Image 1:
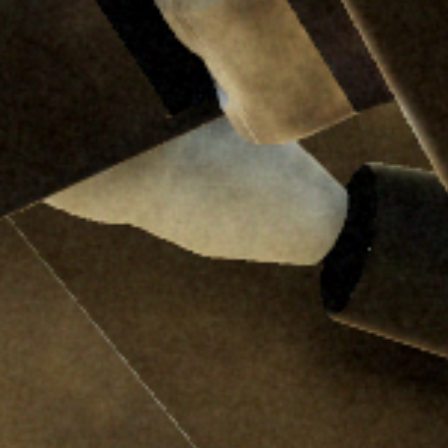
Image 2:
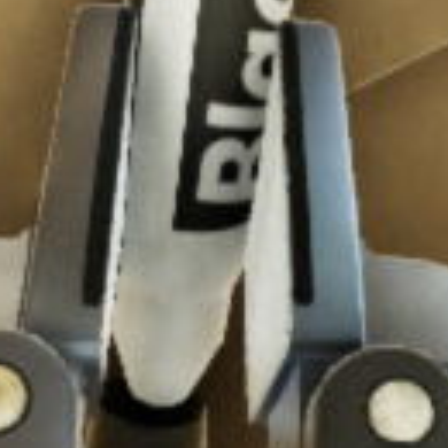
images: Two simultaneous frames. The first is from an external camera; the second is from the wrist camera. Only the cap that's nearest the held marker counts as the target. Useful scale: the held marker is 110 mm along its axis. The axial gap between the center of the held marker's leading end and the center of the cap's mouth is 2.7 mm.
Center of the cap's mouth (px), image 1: (351, 240)
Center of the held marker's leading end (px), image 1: (323, 225)
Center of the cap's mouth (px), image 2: (150, 402)
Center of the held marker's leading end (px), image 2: (159, 386)
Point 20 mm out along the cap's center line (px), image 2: (169, 263)
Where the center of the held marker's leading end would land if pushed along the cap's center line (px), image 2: (157, 404)
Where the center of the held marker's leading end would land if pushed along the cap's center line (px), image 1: (351, 232)

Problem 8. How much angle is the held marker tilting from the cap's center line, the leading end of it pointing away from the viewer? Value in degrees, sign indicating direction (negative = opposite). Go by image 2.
14

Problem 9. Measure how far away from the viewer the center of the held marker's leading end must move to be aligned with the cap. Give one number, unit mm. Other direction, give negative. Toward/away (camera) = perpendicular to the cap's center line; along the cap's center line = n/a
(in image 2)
0.3

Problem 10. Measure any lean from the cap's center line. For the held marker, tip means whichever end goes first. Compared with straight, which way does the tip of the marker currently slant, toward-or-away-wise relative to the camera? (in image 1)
Away from the camera

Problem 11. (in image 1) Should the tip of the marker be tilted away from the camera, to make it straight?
No
